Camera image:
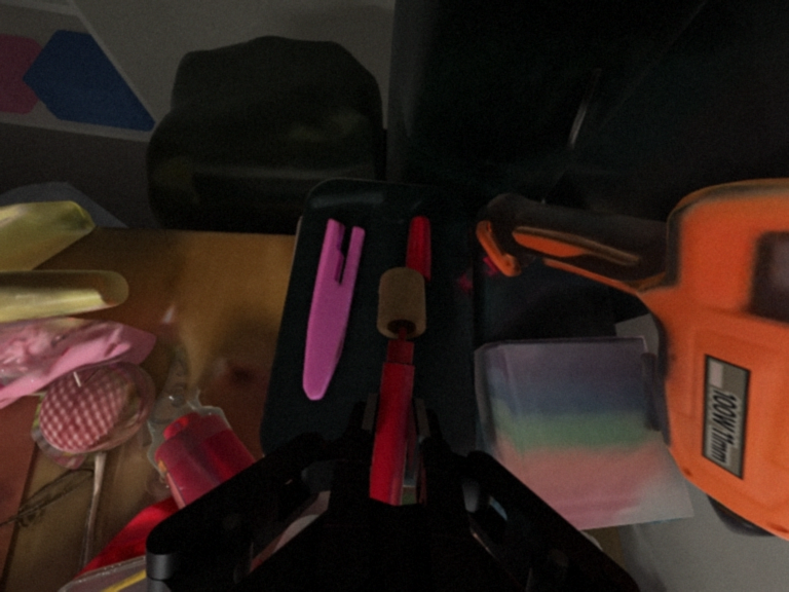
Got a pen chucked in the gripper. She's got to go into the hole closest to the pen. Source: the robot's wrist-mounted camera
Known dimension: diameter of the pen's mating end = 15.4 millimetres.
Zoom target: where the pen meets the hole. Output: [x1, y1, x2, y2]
[310, 280, 450, 420]
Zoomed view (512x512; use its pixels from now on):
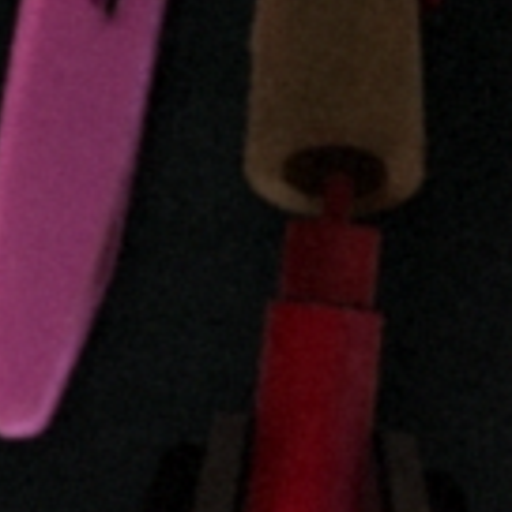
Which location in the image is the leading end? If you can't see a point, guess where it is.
(339, 173)
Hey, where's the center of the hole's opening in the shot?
(334, 173)
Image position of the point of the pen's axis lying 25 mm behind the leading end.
(323, 325)
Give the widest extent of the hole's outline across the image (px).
108 px
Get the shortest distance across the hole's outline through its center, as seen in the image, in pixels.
56 px
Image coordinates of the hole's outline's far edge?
(333, 201)
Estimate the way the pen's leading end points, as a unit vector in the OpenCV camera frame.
[0.11, -0.97, 0.21]
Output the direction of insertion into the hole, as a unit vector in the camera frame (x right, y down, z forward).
[0.03, -0.80, 0.60]
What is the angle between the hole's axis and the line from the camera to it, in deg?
59 degrees
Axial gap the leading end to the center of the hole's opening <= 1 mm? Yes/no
yes
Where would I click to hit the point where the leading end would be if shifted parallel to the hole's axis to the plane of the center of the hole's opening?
(339, 168)
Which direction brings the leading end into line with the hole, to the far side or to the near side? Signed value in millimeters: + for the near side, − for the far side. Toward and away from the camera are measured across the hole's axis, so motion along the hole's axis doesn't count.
-1.7
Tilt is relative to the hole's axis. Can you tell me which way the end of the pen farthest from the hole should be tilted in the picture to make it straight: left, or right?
Right
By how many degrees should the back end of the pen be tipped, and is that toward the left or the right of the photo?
5°, toward the right.
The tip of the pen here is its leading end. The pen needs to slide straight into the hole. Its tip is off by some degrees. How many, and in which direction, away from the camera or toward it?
25 degrees, toward the camera.
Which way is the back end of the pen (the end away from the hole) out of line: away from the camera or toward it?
Away from the camera
